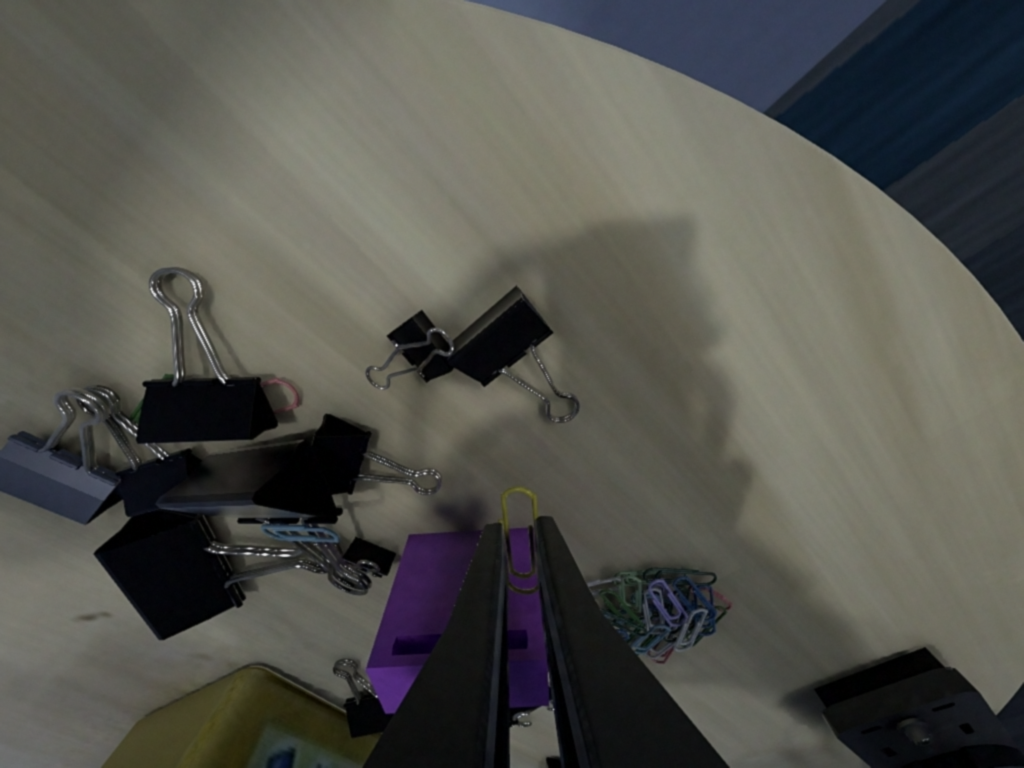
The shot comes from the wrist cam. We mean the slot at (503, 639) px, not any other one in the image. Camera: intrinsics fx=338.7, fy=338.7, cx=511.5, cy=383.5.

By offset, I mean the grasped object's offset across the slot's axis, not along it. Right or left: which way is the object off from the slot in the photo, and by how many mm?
Right, 8.1 mm
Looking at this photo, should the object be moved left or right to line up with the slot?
It should be moved left.
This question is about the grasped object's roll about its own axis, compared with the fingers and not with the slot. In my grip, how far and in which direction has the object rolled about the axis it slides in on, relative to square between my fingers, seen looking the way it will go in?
10° clockwise
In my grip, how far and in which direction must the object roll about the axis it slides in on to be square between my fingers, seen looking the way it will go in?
10° counterclockwise
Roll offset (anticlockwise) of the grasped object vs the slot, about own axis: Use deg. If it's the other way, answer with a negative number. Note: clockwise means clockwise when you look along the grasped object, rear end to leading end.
-9
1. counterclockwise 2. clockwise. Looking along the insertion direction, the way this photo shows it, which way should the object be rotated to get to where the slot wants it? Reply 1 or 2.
1
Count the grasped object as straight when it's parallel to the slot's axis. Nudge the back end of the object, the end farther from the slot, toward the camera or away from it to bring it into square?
Toward the camera
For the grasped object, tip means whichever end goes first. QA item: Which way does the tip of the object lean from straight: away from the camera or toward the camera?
The tip leans 3° toward the camera.
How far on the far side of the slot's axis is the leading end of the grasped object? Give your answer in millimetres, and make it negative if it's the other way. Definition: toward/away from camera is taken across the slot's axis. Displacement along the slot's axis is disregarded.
5.5
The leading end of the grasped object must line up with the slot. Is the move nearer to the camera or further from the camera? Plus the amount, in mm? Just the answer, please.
5.5 mm nearer
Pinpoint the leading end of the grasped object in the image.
(524, 593)
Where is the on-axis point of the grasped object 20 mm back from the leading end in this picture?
(520, 546)
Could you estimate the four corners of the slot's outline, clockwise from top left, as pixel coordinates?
(479, 631), (527, 629), (528, 648), (477, 651)
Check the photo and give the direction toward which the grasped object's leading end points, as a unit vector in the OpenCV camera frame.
[0.07, 0.92, 0.38]
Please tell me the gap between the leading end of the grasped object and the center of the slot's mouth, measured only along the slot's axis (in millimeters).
12.4
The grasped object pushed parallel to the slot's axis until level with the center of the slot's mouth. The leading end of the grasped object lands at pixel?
(526, 617)
